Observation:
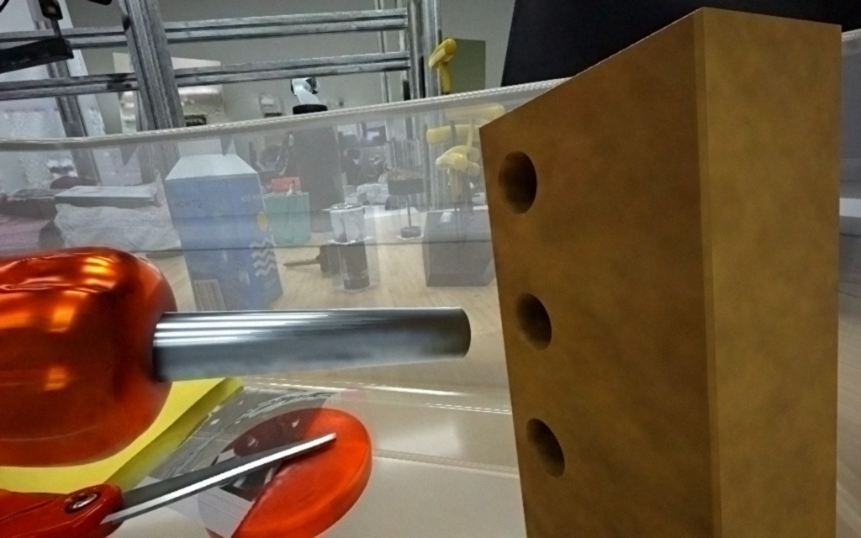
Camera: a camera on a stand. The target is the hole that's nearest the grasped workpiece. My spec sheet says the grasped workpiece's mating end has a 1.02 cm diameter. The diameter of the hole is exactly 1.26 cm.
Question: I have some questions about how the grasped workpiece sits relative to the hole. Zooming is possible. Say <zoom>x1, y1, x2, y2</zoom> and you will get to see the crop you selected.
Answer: <zoom>290, 100, 670, 480</zoom>
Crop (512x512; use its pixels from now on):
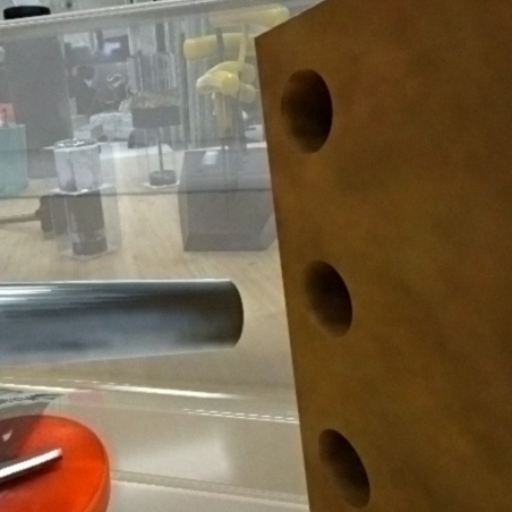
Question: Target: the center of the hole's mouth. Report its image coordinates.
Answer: (324, 299)
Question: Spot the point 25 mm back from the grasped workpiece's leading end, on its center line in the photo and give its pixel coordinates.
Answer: (50, 321)
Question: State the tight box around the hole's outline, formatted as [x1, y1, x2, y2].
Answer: [300, 259, 352, 338]
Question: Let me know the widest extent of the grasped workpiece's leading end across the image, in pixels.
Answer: 72 px
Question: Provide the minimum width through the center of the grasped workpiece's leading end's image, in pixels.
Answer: 30 px
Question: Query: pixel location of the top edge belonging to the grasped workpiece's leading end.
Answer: (225, 278)
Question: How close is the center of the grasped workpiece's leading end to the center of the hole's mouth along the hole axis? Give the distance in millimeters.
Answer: 17.0 mm
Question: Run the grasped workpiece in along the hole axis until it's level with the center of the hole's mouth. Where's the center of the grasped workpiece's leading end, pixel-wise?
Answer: (323, 286)
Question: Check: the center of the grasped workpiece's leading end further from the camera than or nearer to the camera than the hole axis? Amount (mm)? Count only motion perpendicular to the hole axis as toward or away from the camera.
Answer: Nearer, 0.9 mm
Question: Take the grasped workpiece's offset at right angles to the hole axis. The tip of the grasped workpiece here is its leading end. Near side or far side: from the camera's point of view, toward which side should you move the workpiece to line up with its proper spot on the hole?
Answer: Far side
